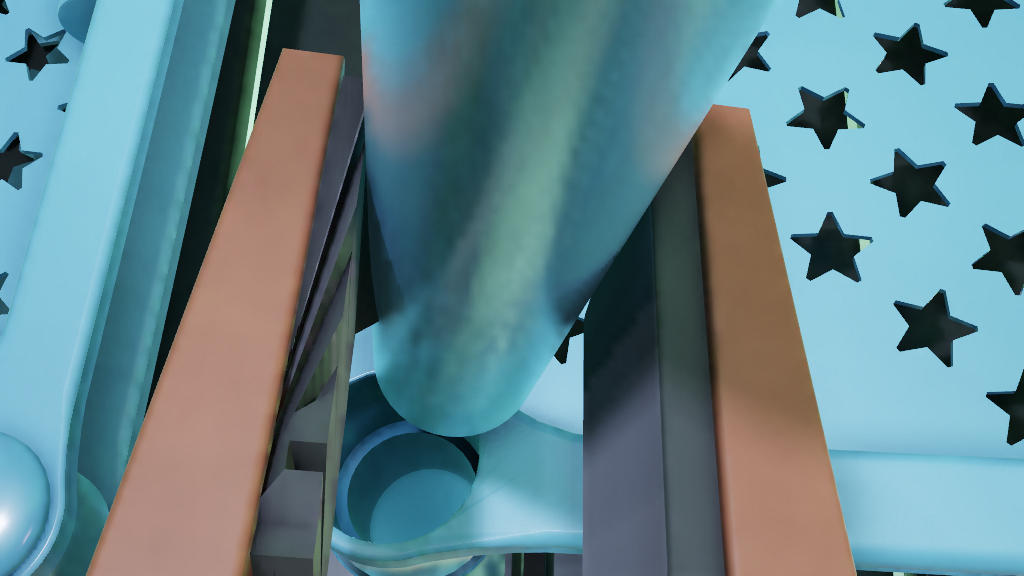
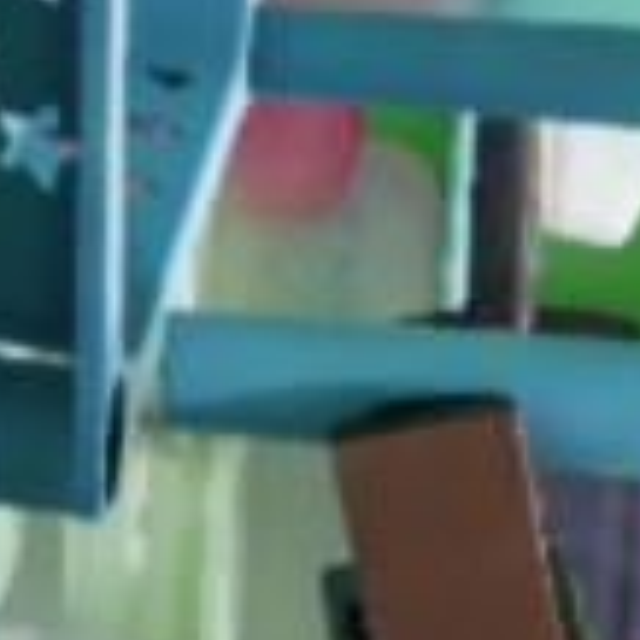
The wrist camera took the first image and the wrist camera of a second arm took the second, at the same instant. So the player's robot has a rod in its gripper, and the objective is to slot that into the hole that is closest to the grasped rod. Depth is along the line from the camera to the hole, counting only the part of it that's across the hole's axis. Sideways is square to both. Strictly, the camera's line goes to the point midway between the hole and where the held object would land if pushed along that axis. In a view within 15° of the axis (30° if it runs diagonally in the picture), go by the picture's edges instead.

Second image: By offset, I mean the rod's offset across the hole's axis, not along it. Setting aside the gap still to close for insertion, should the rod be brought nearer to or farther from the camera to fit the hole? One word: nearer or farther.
nearer
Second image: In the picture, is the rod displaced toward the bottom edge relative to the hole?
No
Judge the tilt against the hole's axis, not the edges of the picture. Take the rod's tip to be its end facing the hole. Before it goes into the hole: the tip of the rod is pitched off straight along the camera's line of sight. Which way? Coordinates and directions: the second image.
Toward the lens
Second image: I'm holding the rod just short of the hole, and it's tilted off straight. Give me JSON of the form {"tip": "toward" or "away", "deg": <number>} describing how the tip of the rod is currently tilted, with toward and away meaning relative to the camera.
{"tip": "toward", "deg": 11}
